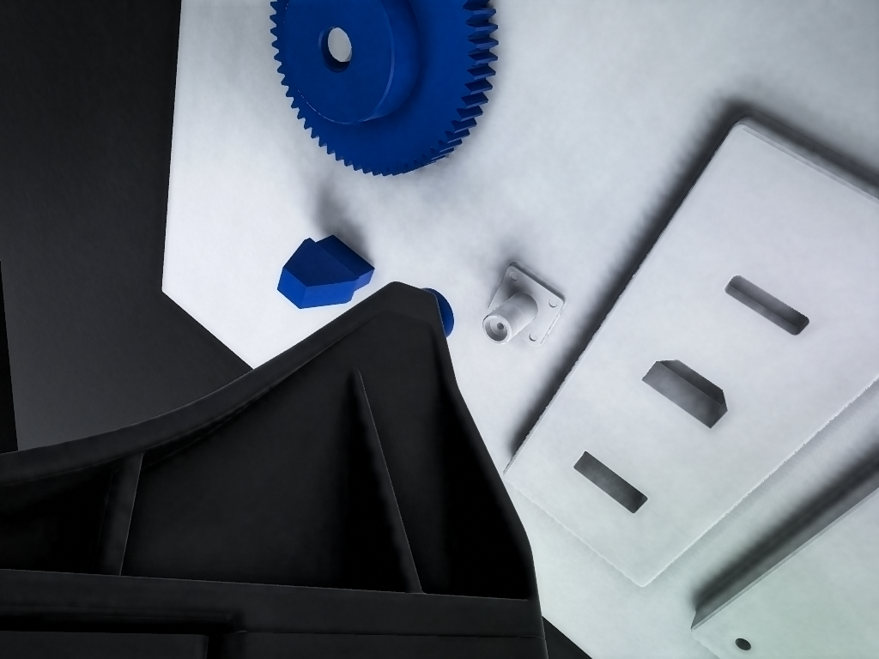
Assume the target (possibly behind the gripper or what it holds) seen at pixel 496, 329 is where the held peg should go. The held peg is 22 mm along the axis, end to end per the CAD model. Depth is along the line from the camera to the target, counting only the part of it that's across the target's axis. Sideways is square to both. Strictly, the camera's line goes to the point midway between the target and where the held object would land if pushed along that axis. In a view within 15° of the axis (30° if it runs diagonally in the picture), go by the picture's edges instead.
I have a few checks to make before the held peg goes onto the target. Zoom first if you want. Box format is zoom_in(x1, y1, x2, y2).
zoom_in(340, 210, 530, 400)
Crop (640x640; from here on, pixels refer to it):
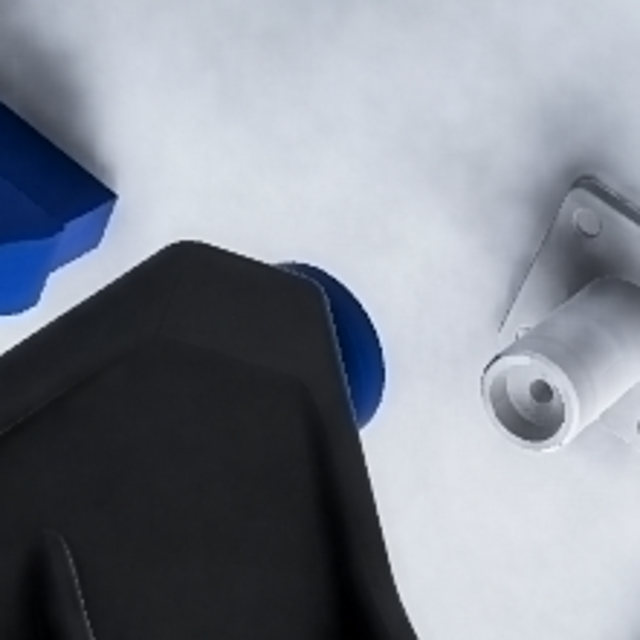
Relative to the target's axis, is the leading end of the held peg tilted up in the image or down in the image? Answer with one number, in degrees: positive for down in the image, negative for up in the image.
3.8
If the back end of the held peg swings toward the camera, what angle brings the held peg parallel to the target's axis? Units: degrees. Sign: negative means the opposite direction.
0.0
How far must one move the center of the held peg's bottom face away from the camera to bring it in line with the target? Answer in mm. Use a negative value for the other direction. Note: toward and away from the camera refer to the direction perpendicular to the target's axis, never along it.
-9
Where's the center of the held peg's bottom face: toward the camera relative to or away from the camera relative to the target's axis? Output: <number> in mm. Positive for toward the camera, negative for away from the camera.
-9
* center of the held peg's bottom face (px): [311, 350]
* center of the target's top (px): [526, 403]
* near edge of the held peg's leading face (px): [367, 305]
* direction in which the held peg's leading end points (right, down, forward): [0.59, -0.34, 0.73]
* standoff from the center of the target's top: 5 mm
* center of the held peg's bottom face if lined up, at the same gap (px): [492, 431]
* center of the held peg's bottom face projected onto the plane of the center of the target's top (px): [347, 325]
